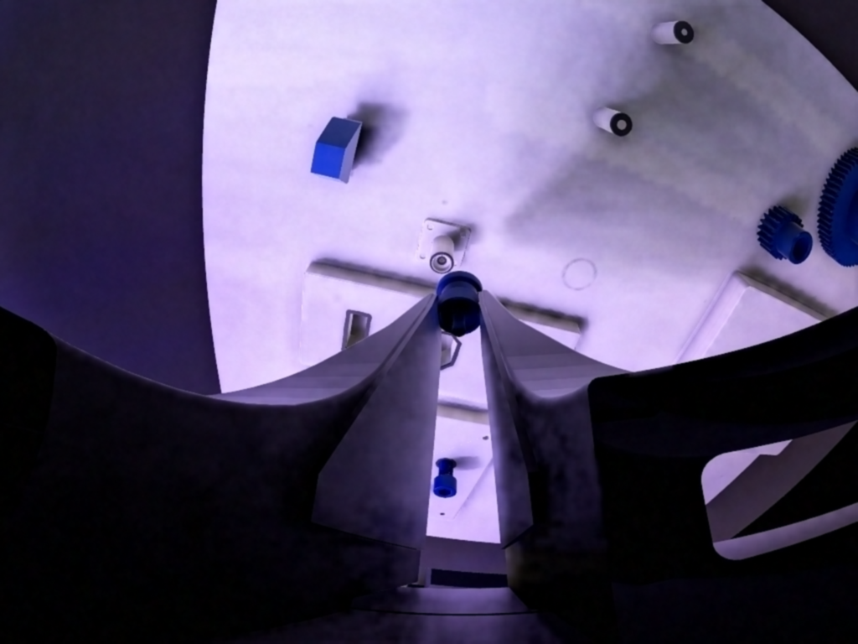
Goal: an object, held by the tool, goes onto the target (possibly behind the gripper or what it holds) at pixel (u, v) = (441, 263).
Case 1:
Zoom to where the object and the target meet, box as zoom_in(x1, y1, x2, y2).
zoom_in(410, 230, 550, 370)
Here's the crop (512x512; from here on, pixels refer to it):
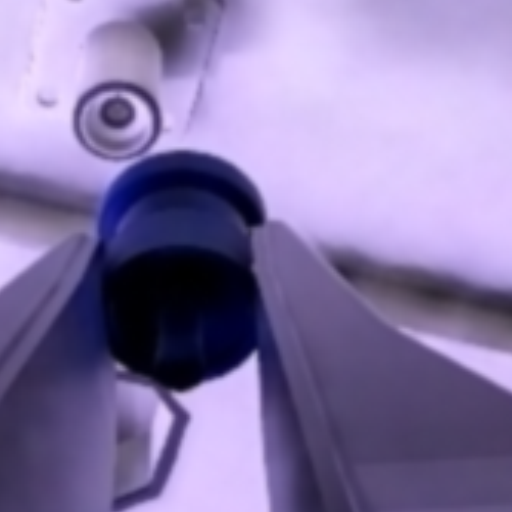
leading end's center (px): (182, 221)
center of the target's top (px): (116, 123)
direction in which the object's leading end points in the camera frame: [0.06, -0.59, 0.80]
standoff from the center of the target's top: 14 mm
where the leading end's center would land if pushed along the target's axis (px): (181, 143)
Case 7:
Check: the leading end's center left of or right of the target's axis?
right
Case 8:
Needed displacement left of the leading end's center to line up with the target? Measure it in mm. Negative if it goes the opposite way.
6
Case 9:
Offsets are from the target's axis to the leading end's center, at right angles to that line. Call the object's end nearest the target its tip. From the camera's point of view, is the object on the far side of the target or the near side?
The far side
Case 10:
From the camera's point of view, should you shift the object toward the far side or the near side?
The near side
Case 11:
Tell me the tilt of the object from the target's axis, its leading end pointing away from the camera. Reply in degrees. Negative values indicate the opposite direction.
-1
